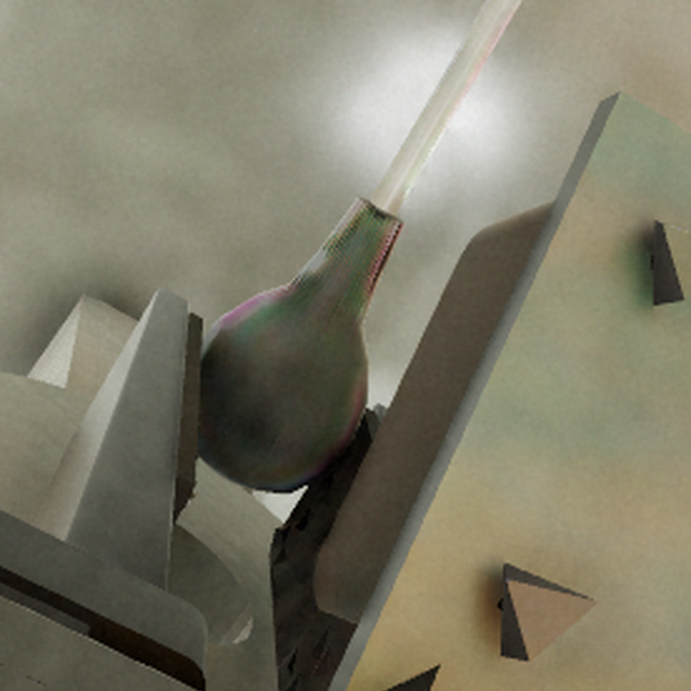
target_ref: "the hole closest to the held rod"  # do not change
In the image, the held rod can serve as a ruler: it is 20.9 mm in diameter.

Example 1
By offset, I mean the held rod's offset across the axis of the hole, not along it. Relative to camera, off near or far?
Far

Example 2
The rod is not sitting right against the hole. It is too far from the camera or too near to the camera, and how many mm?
Too far from the camera, by 1.7 mm.

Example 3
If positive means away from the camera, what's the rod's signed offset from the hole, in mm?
+1.7 mm

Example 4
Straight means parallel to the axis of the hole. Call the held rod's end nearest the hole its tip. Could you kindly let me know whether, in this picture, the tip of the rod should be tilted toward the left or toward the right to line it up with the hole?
The tip should be tilted toward the left.

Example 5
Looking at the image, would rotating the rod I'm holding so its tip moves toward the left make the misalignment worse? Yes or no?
No

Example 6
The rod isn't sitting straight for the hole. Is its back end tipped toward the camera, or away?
Away

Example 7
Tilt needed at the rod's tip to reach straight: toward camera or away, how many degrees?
Away, 2°
